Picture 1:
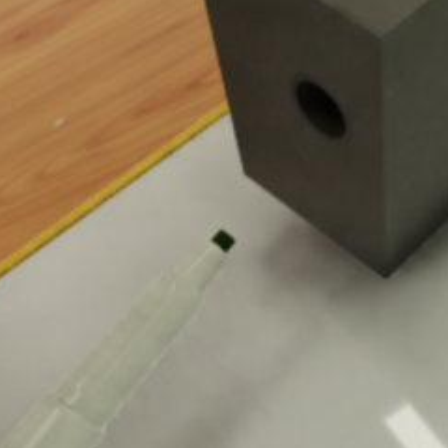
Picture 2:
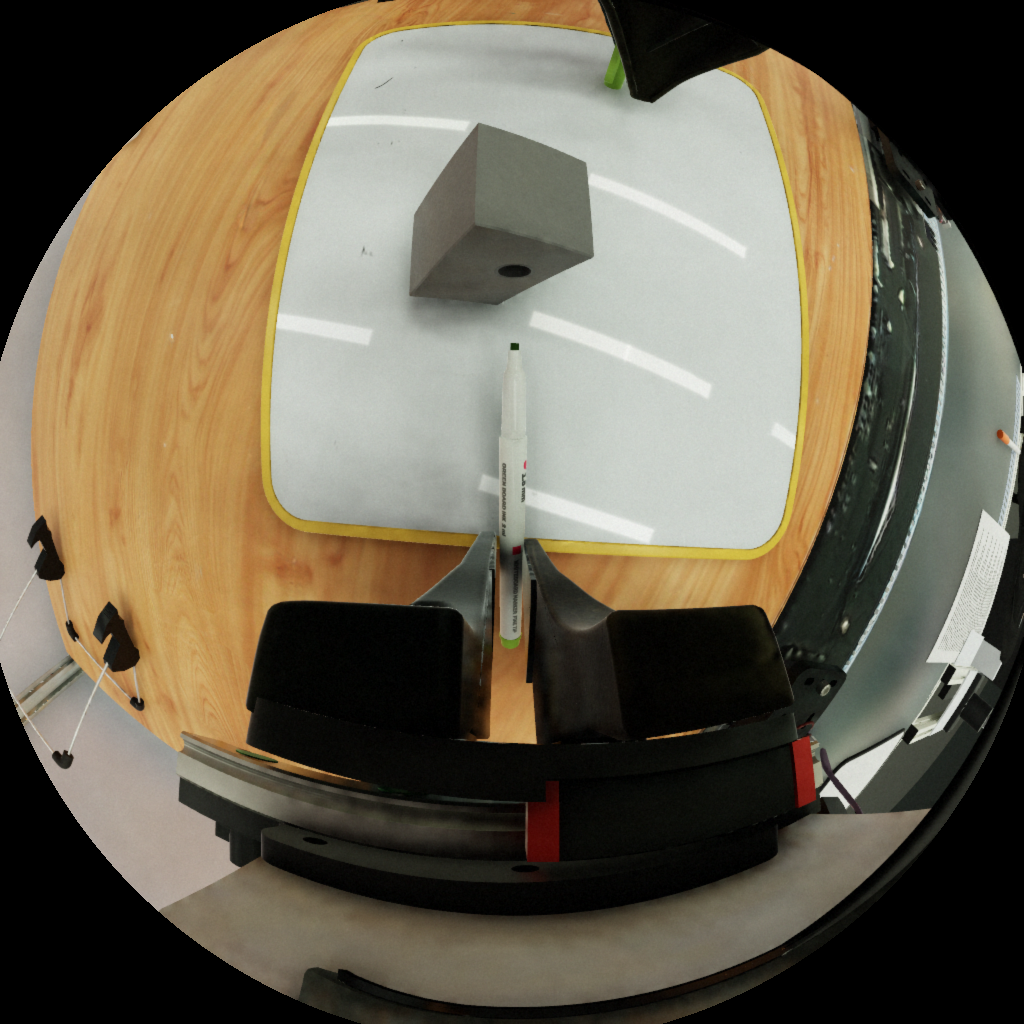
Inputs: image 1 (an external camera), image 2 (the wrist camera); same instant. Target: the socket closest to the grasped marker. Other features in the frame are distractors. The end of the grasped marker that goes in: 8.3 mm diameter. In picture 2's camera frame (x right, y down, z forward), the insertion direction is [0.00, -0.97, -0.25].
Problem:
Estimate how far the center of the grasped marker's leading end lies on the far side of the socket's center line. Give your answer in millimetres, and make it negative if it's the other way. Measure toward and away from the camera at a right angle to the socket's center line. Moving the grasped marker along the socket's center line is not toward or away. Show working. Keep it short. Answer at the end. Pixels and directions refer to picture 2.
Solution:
Picture 2: leading end at (514, 343), socket at (514, 271)
Picture 1: leading end at (227, 235), socket at (320, 110)
Let g be the gap along the axis, d the offset away from picture 2's camera, and s the offset to the right in picture 2
s ≈ -0.1 mm
In picture 2 it looks 24.6 mm out along the axis: 0.92 g + 0.39 d = 24.6
In picture 1 it looks 5.7 mm across the axis (down is positive): 0.9 d + 0.43 s = 5.7
Solving: g = 24.0 mm, d = 6.4 mm
Final answer: 6.4

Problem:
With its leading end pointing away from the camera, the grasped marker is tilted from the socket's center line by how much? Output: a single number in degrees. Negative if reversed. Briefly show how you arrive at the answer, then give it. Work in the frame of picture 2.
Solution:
If it were straight, the grasped marker would be seen about 78° from end-on
It's seen about 89° from end-on
Its rear end leans 89 - 78 = 11° farther from the camera, so its leading end points closer to the camera
Final answer: -11
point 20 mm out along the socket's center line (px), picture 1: (226, 186)
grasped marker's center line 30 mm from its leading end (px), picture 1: (90, 396)
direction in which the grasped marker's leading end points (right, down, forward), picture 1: [0.57, -0.76, 0.29]
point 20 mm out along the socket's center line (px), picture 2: (514, 327)
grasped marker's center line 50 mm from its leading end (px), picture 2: (512, 482)
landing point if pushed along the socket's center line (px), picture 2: (514, 278)
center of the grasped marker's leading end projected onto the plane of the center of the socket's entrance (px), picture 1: (337, 143)
